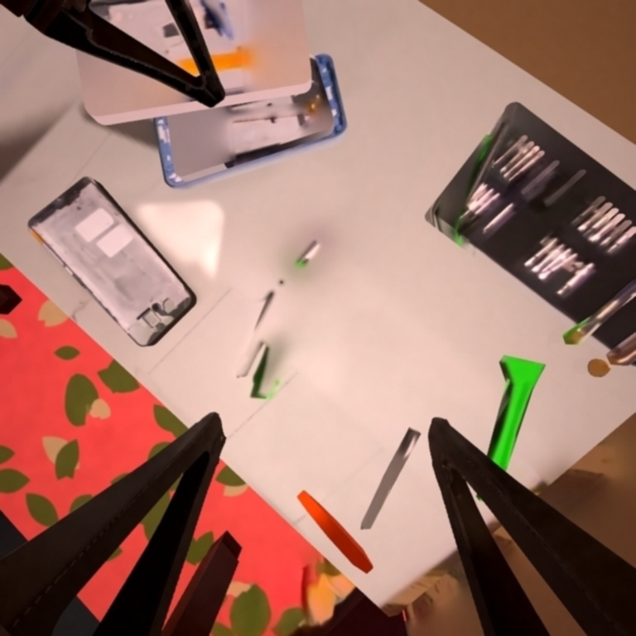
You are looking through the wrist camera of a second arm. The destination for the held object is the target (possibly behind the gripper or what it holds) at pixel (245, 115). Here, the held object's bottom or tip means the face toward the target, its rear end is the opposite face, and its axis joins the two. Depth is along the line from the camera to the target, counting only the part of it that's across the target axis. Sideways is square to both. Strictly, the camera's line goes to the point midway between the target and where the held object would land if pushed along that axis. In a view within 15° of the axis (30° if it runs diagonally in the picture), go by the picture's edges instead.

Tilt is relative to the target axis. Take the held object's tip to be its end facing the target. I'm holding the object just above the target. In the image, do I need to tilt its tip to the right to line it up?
Yes
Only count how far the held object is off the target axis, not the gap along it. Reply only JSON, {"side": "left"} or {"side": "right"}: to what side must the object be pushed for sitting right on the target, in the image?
{"side": "right"}
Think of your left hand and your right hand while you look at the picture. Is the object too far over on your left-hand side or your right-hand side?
It's too far over on the left-hand side.
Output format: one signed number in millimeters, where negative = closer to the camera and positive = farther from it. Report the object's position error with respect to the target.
7.7
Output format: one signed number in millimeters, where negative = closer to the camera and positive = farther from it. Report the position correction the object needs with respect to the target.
-7.7
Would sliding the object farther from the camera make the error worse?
Yes
